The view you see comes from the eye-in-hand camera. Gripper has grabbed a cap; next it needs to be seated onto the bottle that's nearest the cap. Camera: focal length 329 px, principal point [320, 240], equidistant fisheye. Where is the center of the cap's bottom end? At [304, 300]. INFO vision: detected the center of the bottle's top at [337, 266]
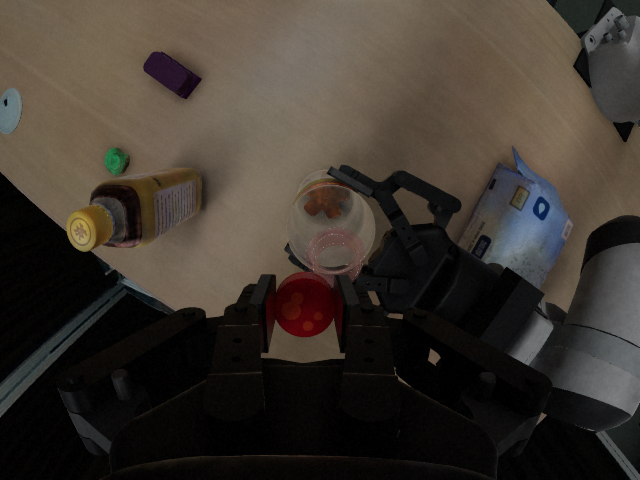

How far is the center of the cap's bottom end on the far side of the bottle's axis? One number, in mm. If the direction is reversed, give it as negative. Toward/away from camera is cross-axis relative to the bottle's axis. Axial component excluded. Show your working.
Leading end at [304, 300], bottle at [337, 266]
Gap along the axis ≈ 6.5 mm
Pushed straight on, it lands at [304, 294]
Its miss has a component of 25.8 px further from the camera
Scale that way ≈ 1.79 px/mm
Offset = 25.8 / 1.79 = 14.4 mm
Final answer: 14.4
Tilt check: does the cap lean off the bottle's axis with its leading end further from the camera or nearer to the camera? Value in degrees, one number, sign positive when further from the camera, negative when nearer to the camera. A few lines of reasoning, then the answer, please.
Leading end at [304, 300]
10 mm back along its center line: [304, 305]
If it were straight, that would be at [304, 309]
The difference has a component of 3.4 px nearer to the camera
At about 1.86 px/mm, that's 3.4 / 1.86 = 1.8 mm
Its tail end leans asin(1.8 / 10) = 10° that way, so its leading end points further from the camera
Final answer: 10
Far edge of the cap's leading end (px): [307, 327]
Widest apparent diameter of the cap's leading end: 58 px
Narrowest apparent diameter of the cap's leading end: 55 px
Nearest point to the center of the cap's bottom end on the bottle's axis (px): [338, 270]
